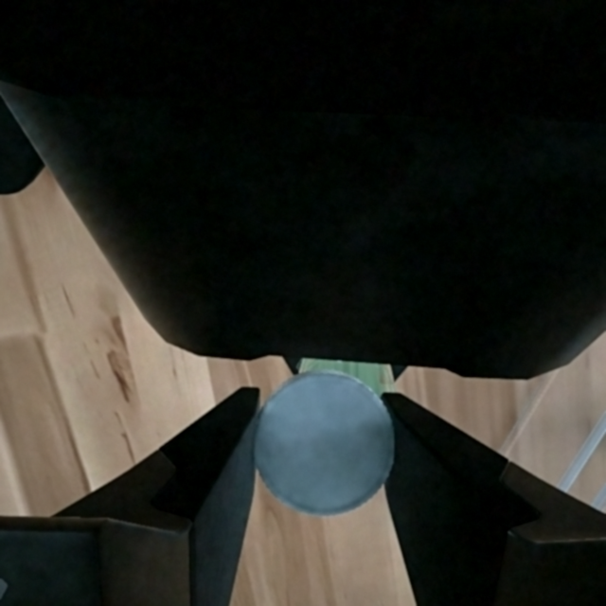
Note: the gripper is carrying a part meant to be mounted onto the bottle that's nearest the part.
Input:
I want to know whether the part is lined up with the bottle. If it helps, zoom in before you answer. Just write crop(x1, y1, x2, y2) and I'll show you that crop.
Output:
crop(170, 280, 400, 510)
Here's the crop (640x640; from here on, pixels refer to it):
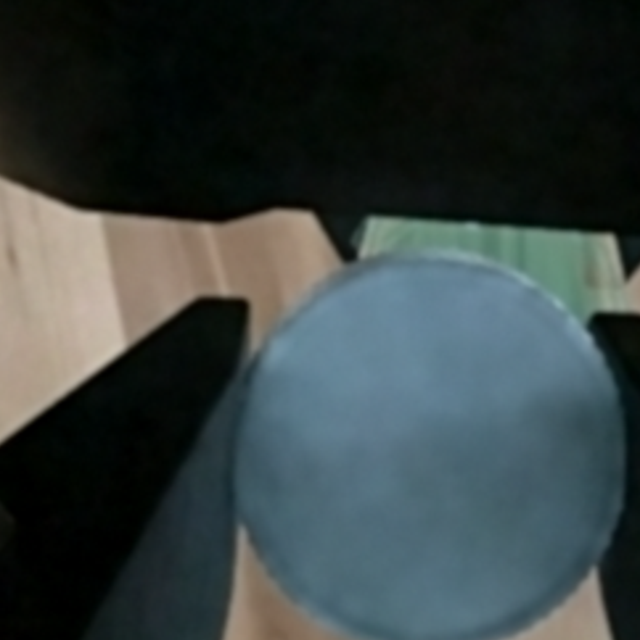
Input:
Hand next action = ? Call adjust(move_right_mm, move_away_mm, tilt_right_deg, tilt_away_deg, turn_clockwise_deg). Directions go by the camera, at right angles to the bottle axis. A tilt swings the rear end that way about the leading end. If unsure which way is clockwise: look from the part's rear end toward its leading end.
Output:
adjust(4.3, -1.2, -6, 14, 0)
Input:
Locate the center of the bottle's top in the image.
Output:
(487, 338)
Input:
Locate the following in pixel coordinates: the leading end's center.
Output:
(424, 434)
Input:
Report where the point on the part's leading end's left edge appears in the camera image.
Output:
(234, 427)
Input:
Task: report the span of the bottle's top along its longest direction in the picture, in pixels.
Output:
291 px
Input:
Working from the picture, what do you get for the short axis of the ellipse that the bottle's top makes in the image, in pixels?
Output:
265 px
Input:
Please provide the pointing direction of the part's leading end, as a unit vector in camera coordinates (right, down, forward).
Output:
[-0.03, 0.01, 1.00]
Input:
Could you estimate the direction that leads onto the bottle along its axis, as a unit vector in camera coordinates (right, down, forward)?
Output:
[0.08, -0.23, 0.97]
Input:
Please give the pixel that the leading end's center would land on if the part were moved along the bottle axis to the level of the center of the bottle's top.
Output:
(431, 348)
